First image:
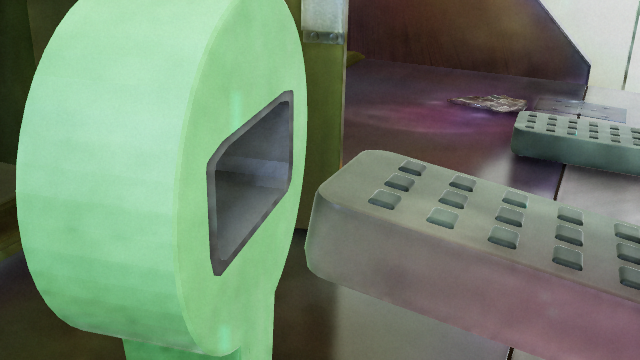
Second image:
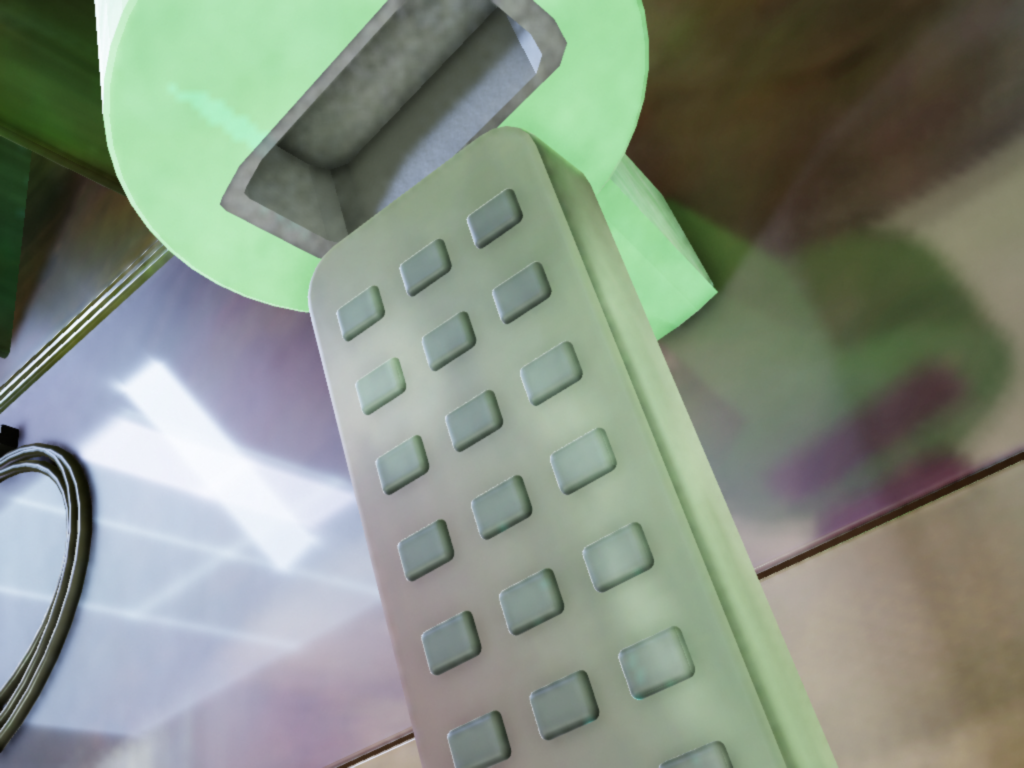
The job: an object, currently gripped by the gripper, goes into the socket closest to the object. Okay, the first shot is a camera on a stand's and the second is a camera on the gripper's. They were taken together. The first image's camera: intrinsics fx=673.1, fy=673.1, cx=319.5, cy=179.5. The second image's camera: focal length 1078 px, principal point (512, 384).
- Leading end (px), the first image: (333, 200)
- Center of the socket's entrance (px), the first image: (257, 172)
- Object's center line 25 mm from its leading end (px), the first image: (431, 232)
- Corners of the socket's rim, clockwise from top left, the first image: (214, 158), (289, 94), (288, 183), (218, 269)
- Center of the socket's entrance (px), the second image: (393, 123)
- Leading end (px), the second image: (439, 213)
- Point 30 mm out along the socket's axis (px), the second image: (435, 241)
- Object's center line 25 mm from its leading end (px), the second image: (482, 342)
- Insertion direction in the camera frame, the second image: [-0.28, -0.74, 0.61]
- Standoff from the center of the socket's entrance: 19.9 mm
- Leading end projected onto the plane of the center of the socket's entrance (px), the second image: (411, 137)
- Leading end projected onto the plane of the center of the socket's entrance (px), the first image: (257, 190)

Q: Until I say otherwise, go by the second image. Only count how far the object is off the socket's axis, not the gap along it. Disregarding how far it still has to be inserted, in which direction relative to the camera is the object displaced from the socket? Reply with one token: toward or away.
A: away

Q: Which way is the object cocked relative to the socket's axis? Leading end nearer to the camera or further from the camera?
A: Nearer

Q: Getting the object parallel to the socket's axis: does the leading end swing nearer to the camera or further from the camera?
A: Further

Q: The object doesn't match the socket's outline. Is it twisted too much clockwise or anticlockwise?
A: clockwise

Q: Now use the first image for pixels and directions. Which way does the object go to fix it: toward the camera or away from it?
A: Toward the camera, 1.5 mm.

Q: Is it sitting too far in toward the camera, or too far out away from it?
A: Too far out away from it
